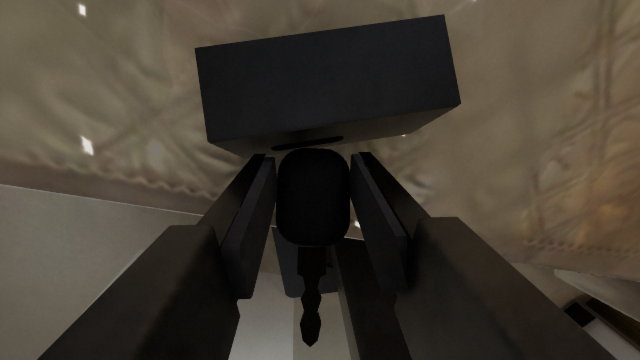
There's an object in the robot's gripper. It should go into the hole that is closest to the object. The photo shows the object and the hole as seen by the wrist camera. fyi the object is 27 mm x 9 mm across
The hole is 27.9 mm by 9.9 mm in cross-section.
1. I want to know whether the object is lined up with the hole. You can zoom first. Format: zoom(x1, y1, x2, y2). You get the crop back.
zoom(190, 50, 500, 360)
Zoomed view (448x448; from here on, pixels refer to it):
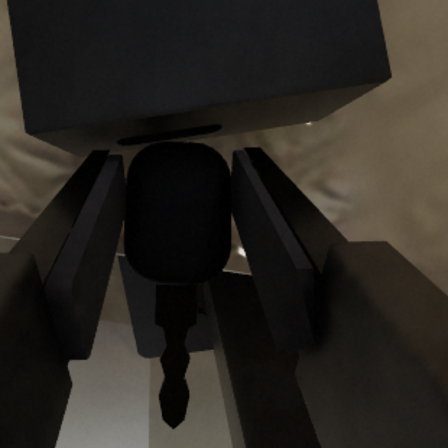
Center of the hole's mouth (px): (169, 135)
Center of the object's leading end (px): (180, 143)
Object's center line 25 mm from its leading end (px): (177, 239)
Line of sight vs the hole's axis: 77°
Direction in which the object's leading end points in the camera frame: [0.02, -0.99, 0.14]
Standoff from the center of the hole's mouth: 2.5 mm
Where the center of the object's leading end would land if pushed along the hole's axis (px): (178, 134)
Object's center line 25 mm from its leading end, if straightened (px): (195, 237)

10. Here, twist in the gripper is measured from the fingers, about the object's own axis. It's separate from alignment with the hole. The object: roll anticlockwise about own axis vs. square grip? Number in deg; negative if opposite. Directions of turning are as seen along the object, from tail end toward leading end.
1

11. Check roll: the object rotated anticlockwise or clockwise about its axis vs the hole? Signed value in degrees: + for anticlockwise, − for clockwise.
0

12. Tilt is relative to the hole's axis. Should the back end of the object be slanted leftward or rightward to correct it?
It should be slanted rightward.

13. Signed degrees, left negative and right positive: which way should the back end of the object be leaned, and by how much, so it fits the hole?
+10°

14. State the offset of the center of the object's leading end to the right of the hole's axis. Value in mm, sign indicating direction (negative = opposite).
2.4

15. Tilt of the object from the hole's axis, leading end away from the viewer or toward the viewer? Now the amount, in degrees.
6° away

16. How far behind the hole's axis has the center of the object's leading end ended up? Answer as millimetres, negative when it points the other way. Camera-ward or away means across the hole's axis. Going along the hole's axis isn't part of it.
-0.2
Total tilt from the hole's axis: 12°
